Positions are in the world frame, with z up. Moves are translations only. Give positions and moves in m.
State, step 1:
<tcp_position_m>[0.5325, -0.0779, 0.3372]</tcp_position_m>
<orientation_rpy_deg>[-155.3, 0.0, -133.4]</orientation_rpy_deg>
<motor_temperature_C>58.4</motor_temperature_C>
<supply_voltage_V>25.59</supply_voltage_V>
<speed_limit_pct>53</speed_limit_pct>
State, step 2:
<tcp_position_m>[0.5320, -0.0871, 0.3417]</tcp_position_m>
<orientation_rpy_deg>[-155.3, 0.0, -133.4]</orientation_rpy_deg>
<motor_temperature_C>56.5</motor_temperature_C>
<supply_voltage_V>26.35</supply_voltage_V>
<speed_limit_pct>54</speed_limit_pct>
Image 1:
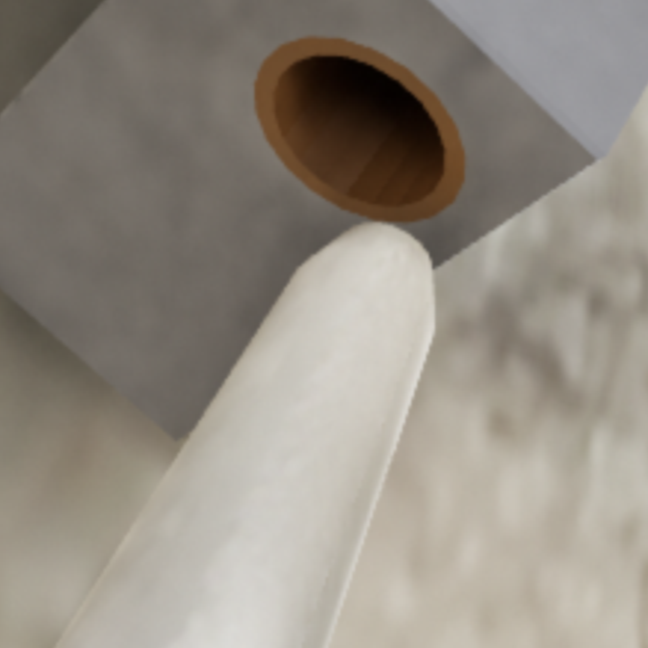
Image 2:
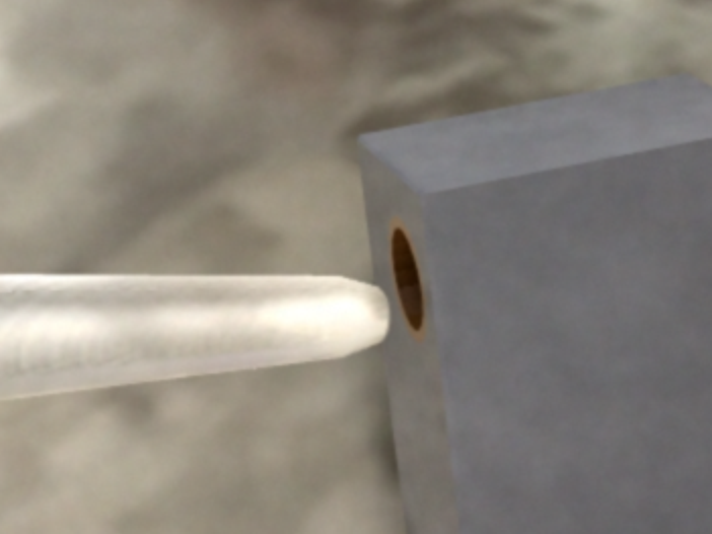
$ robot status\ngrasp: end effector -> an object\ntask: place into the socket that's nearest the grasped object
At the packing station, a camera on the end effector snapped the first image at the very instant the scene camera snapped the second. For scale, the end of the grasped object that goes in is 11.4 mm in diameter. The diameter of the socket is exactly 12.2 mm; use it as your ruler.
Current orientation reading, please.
[-155.3, 0.0, -133.4]
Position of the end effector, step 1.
[0.5325, -0.0779, 0.3372]
